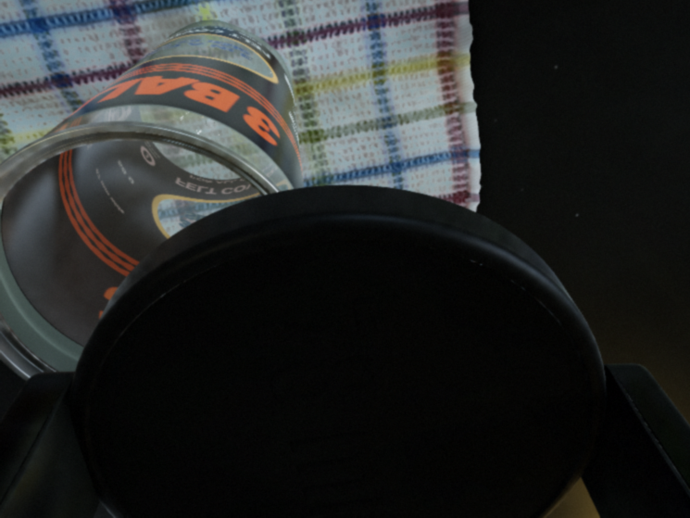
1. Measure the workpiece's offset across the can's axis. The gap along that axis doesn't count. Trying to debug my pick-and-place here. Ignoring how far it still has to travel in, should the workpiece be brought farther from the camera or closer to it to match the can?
Farther
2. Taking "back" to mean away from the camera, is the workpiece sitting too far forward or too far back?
too far forward
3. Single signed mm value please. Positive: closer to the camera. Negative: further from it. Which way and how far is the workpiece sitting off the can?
8
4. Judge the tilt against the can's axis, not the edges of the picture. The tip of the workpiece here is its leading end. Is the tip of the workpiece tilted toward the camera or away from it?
toward
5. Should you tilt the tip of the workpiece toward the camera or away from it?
away
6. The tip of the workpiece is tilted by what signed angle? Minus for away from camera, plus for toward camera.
+3°
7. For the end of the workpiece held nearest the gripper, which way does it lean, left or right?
left
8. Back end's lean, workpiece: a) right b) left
b
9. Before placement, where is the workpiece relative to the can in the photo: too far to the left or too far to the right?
It's too far to the right.
